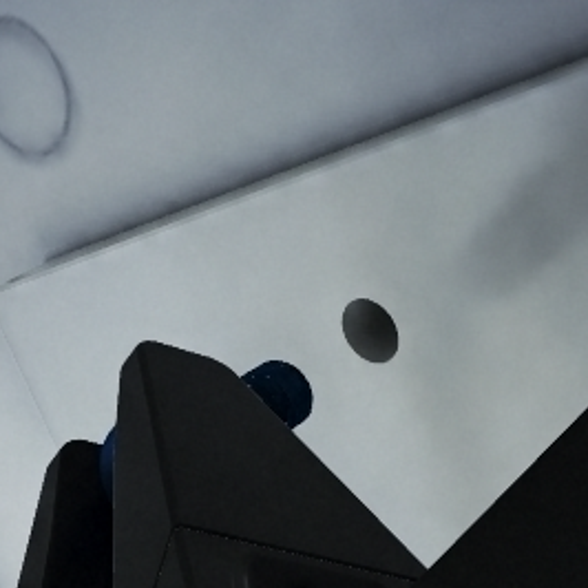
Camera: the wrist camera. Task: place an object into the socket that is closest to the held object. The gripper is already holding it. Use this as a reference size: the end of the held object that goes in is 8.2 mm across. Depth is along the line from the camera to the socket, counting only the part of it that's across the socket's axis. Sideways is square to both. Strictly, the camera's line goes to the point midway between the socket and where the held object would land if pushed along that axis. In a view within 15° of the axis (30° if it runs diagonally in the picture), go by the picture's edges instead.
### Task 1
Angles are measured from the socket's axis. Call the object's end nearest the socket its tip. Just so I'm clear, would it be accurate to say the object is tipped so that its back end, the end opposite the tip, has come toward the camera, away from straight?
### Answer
Yes
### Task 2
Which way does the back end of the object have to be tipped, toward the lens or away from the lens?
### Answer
Away from the lens
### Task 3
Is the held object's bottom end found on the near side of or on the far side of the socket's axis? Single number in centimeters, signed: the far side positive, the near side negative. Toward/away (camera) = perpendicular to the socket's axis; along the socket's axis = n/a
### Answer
-0.98
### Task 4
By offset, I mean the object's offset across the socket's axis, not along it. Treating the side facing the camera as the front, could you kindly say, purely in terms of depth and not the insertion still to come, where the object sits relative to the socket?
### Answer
In front of it
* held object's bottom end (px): (281, 393)
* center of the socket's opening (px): (369, 331)
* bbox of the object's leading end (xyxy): [250, 359, 313, 427]
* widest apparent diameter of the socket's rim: 69 px
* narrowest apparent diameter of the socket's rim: 49 px
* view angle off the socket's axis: 44°
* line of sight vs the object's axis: 34°
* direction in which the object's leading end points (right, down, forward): [0.44, -0.23, 0.87]
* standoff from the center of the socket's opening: 2.77 cm
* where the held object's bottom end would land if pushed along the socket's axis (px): (417, 304)
